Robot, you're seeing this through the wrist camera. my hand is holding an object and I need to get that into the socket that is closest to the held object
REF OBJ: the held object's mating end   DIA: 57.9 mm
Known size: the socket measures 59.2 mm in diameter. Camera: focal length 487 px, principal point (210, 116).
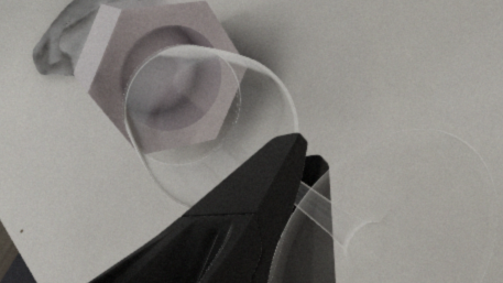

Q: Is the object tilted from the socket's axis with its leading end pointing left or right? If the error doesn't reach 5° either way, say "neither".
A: neither

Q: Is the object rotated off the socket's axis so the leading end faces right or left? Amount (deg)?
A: right, 1°

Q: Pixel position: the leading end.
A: (183, 105)

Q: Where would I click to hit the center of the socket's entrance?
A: (172, 79)

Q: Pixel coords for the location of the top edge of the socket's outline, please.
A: (171, 25)

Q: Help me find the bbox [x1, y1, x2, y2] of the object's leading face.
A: [121, 43, 239, 163]

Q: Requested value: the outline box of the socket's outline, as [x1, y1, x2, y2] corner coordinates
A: [119, 25, 221, 130]

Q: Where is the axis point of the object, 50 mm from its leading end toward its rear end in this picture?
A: (228, 140)

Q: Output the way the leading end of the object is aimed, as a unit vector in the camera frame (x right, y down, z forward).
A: [-0.37, -0.27, 0.89]

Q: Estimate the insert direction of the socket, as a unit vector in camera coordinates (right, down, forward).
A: [-0.39, -0.26, 0.89]

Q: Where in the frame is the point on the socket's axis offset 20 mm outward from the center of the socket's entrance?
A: (185, 86)

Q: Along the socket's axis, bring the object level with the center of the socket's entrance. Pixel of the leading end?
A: (147, 80)

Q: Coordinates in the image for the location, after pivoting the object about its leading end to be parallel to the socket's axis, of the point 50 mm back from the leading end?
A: (231, 139)

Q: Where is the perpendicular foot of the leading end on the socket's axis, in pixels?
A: (212, 103)
